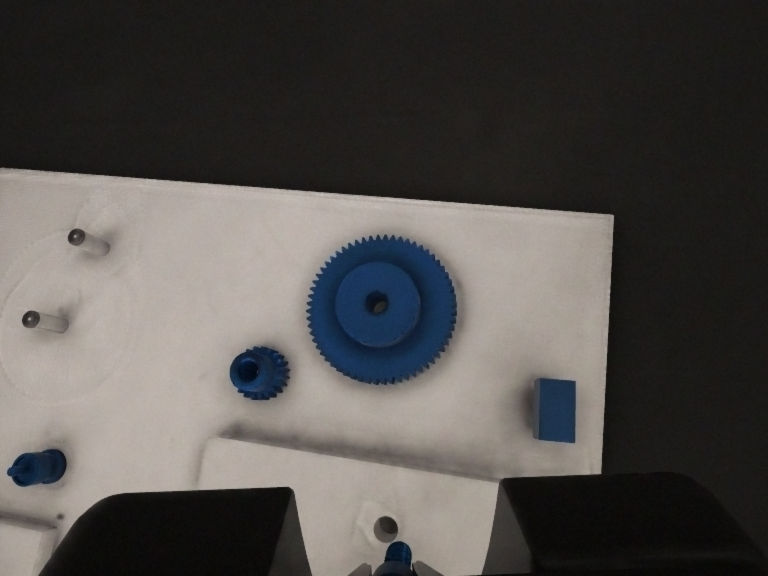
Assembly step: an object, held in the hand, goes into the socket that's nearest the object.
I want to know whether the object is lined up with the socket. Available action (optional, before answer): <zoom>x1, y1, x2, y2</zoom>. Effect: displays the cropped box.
<zoom>340, 456, 460, 576</zoom>
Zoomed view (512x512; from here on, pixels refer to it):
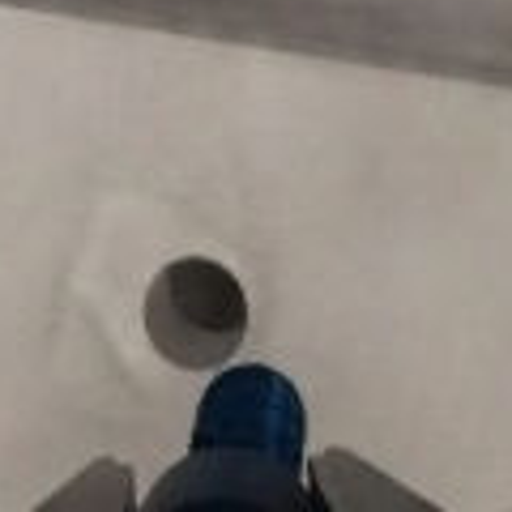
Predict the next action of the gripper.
Tilt the object's rear end 2 deg to the left and 8 deg toward the top of the picture, pivoting on its leading end. Move the object 8 mm to the left and 2 mm toward the top of the picture. Then slide it straight in.
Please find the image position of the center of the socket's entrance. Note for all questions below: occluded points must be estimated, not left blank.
[195, 313]
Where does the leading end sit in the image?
[252, 416]
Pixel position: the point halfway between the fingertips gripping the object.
[213, 511]
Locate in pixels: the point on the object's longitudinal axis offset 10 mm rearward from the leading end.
[242, 475]
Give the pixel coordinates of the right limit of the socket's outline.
[246, 315]
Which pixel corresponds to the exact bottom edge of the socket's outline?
[195, 370]
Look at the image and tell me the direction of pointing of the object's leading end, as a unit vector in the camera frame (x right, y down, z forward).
[0.10, 0.09, 0.99]
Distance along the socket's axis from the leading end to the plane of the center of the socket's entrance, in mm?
Unclear from nearly end-on: probably 19 to 41 mm. A look from the side would settle it.
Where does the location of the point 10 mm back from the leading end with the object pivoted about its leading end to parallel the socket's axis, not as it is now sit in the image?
[236, 454]
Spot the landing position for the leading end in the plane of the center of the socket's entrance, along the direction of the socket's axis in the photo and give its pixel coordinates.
[282, 342]
